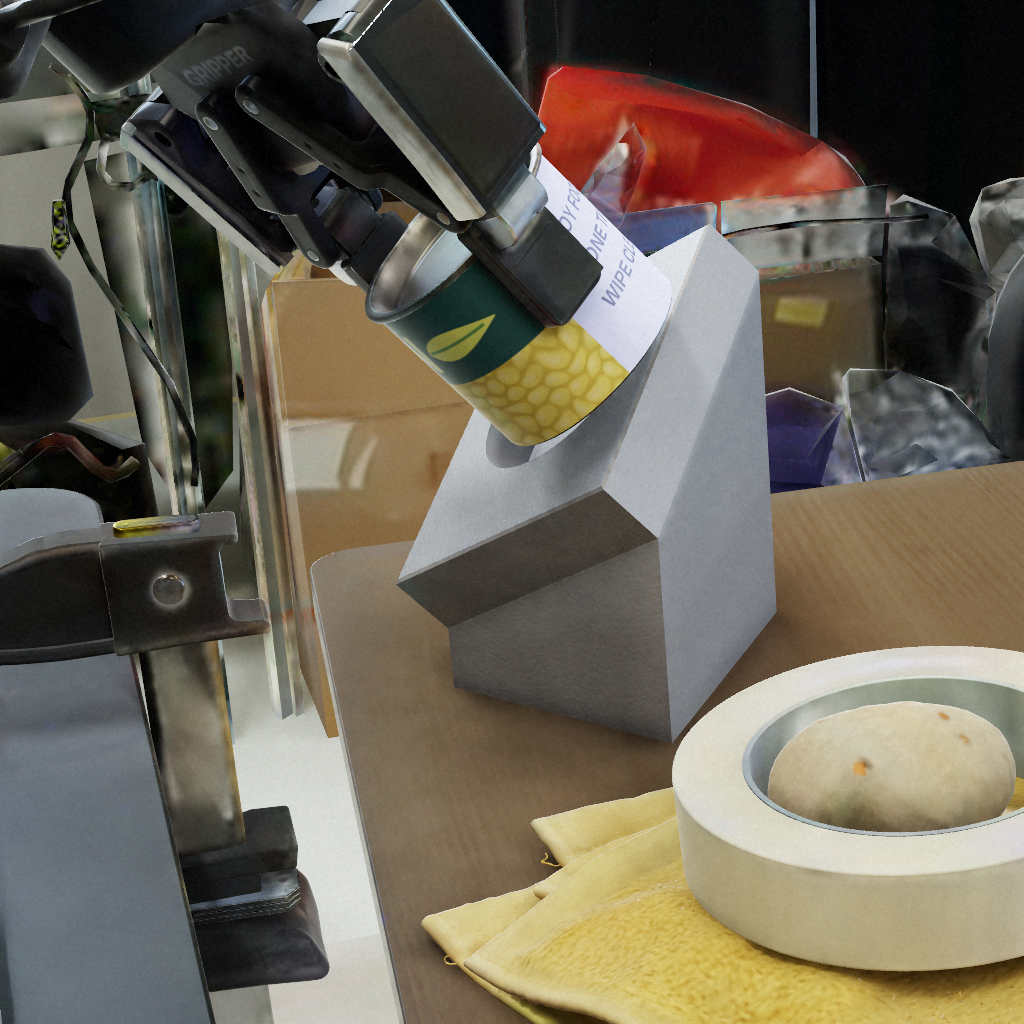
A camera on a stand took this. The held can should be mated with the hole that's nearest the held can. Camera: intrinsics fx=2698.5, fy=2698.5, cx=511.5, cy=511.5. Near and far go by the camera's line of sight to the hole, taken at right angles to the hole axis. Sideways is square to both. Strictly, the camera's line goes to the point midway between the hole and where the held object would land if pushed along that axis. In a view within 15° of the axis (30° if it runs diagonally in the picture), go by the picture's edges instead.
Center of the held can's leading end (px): (589, 360)
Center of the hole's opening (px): (563, 382)
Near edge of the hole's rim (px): (593, 410)
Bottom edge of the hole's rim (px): (490, 462)
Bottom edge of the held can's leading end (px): (511, 442)
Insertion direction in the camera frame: [0.70, 0.61, 0.38]
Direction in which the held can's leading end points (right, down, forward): [0.69, 0.63, 0.37]
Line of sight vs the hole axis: 69°
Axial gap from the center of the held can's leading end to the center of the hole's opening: 13 mm
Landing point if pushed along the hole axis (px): (620, 389)
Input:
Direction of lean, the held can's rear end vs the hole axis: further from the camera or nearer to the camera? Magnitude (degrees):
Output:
Further, 1°
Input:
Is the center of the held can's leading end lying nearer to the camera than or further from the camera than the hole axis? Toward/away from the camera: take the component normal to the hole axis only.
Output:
Nearer
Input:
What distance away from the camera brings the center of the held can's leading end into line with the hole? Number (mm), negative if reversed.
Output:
36
